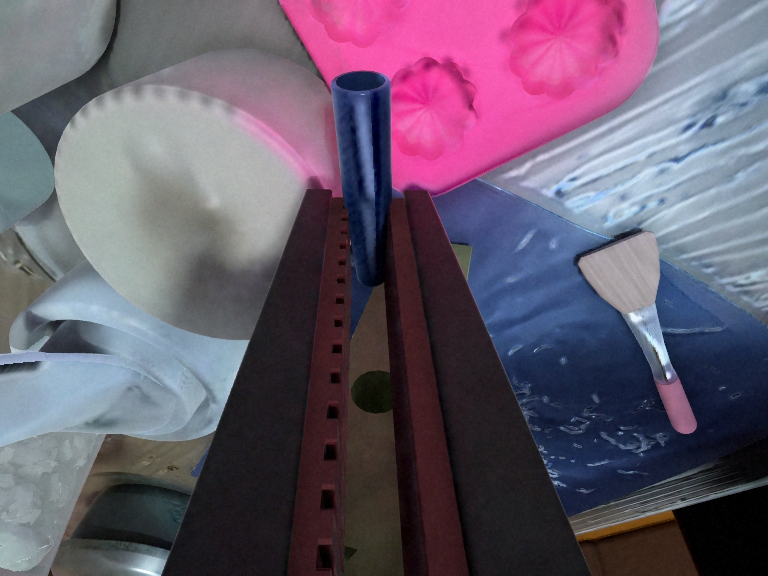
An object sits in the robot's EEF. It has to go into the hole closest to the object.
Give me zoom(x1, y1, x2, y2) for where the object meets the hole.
zoom(210, 110, 630, 530)
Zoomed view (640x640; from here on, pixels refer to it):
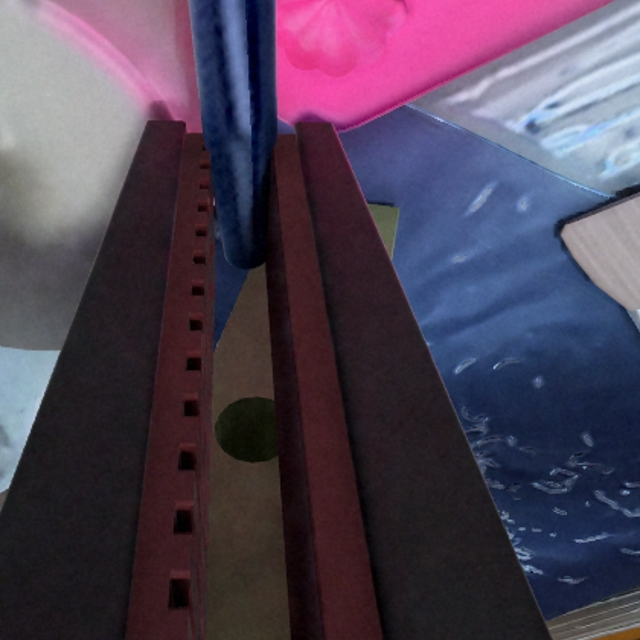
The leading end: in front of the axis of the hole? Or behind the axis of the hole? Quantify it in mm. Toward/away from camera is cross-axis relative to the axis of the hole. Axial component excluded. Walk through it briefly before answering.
Leading end at (247, 257), hole at (254, 428)
Gap along the axis ≈ 32.4 mm
Pushed straight in, it lands at (251, 406)
Its miss has a component of 21.3 px away from the viewer
Scale that way ≈ 4.79 px/mm
Offset = 21.3 / 4.79 = 4.4 mm
=> behind, 4.4 mm
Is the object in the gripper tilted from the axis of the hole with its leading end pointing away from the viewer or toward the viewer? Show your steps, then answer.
If it were straight, the object would be seen about 52° from end-on
It's seen about 44° from end-on
Its back end leans 52 - 44 = 8° toward the viewer, so its leading end points away from the viewer
=> away
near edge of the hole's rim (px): (255, 463)
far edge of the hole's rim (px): (253, 396)
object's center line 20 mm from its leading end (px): (240, 137)
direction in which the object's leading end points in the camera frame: [0.02, 0.68, 0.73]
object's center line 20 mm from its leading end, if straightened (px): (243, 125)
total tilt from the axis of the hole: 8°
